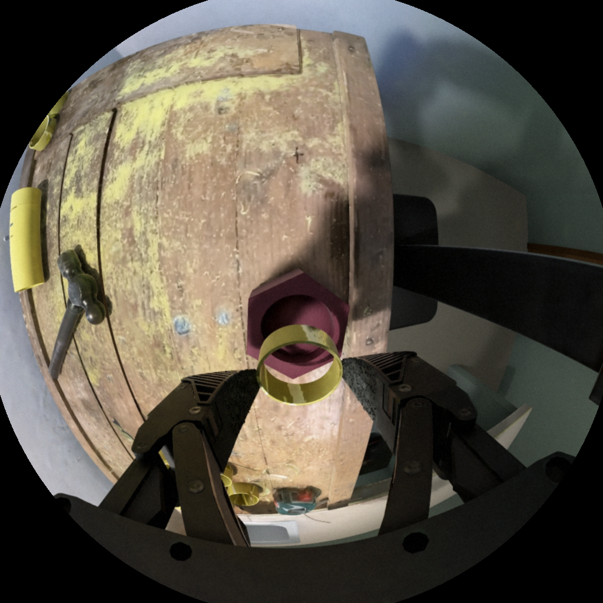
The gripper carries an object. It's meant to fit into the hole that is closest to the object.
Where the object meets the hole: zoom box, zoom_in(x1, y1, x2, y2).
zoom_in(230, 280, 370, 420)
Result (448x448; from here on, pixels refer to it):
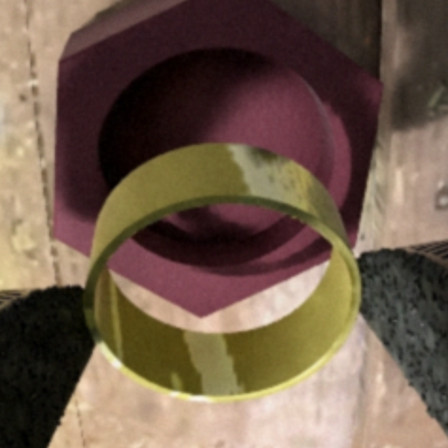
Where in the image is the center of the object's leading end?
(219, 248)
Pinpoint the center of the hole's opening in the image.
(217, 163)
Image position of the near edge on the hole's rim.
(185, 49)
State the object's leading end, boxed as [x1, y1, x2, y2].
[94, 141, 341, 336]
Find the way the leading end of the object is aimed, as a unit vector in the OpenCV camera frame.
[-0.06, -0.37, 0.93]
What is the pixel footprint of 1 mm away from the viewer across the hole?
3.9
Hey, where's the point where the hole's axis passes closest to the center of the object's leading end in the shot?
(231, 205)
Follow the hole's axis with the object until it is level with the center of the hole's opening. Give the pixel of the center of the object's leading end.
(207, 202)
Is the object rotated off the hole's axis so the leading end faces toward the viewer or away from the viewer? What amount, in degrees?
Toward, 6°
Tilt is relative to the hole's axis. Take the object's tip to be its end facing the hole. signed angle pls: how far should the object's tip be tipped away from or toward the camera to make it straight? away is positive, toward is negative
+6°
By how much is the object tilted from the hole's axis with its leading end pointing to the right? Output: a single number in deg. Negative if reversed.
6
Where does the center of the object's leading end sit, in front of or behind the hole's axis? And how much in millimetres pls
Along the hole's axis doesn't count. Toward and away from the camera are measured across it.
Behind, 9 mm
